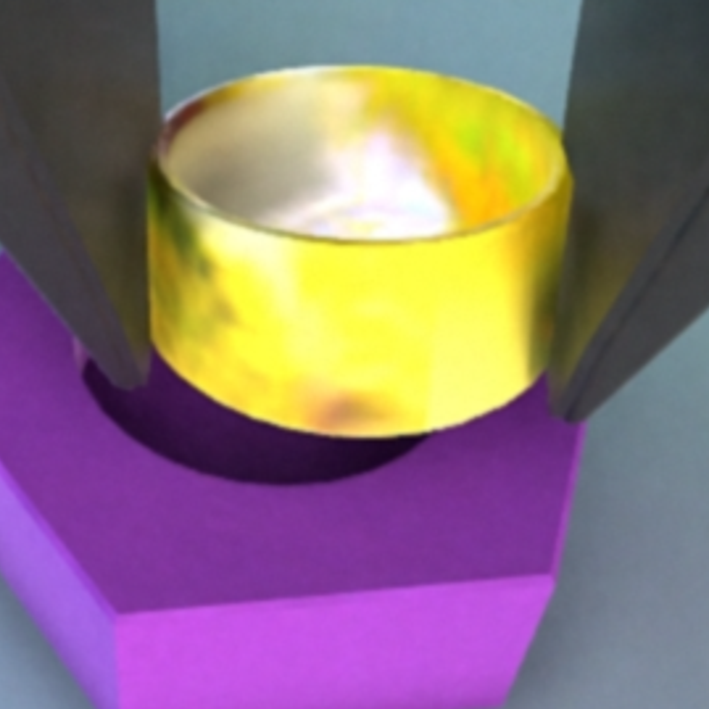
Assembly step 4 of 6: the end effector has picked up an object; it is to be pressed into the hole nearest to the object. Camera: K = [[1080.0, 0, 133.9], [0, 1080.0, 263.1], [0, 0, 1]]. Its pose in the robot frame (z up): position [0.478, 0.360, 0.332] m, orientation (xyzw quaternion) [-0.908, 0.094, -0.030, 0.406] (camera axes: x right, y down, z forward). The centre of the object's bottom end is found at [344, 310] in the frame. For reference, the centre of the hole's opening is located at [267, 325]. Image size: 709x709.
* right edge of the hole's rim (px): [467, 350]
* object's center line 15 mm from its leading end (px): [352, 171]
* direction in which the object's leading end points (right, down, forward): [0.05, 0.85, 0.53]
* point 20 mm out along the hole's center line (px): [280, 169]
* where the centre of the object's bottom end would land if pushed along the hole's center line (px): [338, 352]
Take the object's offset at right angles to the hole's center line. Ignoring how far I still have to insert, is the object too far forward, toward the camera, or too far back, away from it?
It's too far forward.
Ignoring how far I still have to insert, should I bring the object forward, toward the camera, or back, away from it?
I should bring it back.
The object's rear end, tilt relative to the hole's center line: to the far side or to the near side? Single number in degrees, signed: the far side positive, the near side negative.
10
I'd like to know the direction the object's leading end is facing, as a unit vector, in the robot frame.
[0.00, -0.18, -0.98]
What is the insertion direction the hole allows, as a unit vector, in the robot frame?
[0.00, 0.00, -1.00]
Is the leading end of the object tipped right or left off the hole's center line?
right
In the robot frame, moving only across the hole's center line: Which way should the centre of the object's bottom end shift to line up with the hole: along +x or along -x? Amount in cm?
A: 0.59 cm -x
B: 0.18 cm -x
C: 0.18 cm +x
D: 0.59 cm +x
A
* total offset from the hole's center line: 0.78 cm
